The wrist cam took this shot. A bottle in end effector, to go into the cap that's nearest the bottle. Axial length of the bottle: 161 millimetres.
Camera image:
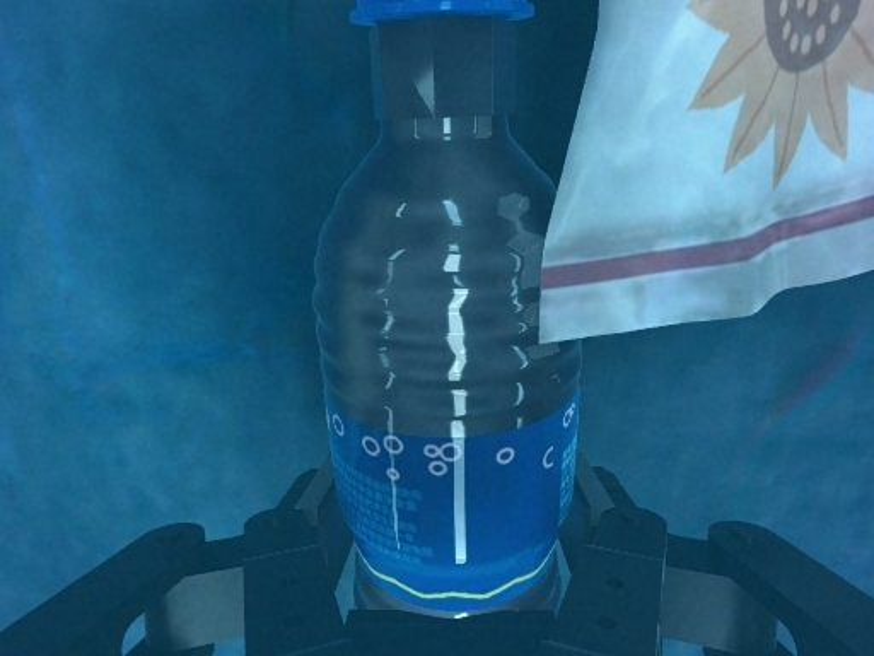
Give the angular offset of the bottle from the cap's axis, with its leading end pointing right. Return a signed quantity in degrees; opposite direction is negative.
0
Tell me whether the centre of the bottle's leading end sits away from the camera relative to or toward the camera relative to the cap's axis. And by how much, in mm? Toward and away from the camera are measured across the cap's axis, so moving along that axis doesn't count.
Hard to tell from this view: somewhere between 11.0 mm toward and 5.0 mm away. I'd look again from closer, or from another side.
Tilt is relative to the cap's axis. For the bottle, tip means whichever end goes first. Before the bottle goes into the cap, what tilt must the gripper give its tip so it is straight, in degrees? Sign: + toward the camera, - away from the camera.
+4°
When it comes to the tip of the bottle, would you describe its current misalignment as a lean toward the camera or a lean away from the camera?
Away
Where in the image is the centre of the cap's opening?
(441, 19)
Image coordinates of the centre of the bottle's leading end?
(441, 27)
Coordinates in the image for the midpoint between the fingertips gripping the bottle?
(454, 488)
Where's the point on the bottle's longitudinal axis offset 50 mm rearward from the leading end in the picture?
(448, 296)
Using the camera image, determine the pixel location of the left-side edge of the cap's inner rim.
(371, 22)
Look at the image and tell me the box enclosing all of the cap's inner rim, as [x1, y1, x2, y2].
[371, 12, 511, 25]
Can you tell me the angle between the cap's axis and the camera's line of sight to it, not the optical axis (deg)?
86 degrees
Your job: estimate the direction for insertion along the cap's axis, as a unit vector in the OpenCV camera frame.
[-0.03, -0.91, -0.42]
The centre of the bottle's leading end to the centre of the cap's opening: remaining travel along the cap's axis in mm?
1.4 mm
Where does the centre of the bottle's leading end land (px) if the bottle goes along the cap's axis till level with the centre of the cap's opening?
(440, 18)
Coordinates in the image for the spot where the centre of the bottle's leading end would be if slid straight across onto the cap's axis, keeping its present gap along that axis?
(441, 28)
